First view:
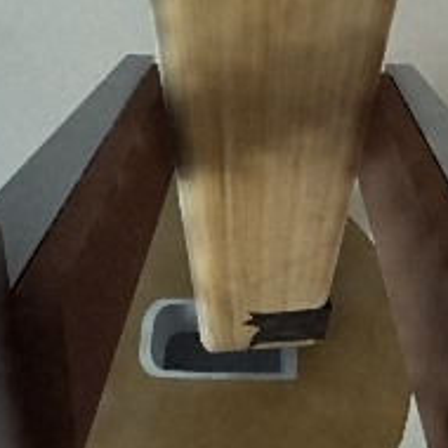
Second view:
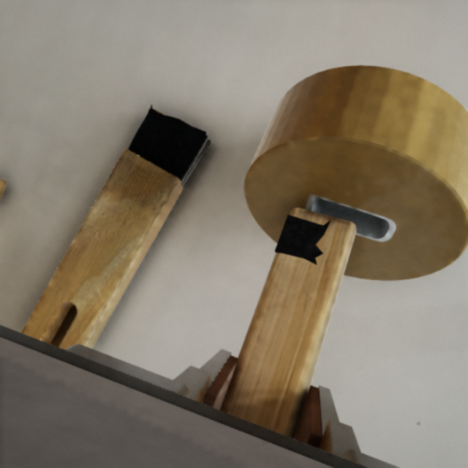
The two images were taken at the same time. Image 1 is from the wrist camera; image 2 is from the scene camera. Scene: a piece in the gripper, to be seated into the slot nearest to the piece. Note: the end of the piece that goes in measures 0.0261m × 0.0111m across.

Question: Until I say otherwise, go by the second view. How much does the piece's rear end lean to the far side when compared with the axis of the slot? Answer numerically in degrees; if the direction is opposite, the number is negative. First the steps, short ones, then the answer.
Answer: Leading end at (324, 219)
50 mm back along its center line: (284, 340)
If it were straight, that would be at (285, 335)
The difference has a component of 5.9 px to the far side
At about 1.1 px/mm, that's 5.9 / 1.1 = 5.4 mm
Its rear end leans asin(5.4 / 50) = 6° that way, so its leading end points to the near side
So: 6

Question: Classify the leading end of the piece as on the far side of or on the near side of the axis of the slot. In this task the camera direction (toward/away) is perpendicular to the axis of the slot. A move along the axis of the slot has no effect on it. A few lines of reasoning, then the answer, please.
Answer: The second view: leading end at (324, 219), slot at (349, 219)
The first view: leading end at (260, 327), slot at (218, 336)
Let g be the gap along the axis, d the offset away from the second view's camera, and s the offset to the right in the second view
s ≈ -9.1 mm
In the second view it looks 2.5 mm out along the axis: 0.81 g + 0.58 d + 0.02 s = 2.5
In the first view it looks 0.2 mm out along the axis: 0.25 g + 0.95 d + 0.18 s = 0.2
Solving: g = 2.4 mm, d = 1.3 mm
So: Far side

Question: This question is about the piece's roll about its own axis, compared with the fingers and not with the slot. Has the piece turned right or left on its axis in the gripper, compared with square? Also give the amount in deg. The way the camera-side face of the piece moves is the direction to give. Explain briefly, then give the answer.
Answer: Across its leading end, its midline runs from (292, 210) to (356, 228)
Square in the fingers, that would run from (292, 209) to (356, 230)
So it's rolled about 6° left
So: Left, 6 deg

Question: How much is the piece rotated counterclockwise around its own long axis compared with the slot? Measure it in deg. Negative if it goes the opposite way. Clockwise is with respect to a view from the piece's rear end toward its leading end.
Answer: 5

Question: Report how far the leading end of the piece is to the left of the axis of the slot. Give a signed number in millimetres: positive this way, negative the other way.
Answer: 9.1

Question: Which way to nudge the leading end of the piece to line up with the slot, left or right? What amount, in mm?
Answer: Right, 9.1 mm
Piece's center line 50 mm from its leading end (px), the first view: (264, 204)
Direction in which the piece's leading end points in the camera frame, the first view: [-0.03, 0.68, 0.73]
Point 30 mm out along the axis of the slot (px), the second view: (329, 286)
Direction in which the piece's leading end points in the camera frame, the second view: [0.34, -0.85, 0.40]
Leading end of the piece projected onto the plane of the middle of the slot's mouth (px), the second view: (325, 214)
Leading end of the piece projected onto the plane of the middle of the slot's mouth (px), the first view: (260, 330)

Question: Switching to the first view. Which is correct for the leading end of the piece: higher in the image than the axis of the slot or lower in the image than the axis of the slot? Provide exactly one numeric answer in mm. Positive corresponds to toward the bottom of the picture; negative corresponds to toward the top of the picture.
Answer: -1.4

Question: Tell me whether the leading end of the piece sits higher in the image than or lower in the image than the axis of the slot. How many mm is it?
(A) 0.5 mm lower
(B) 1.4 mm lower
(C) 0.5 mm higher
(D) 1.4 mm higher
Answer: D
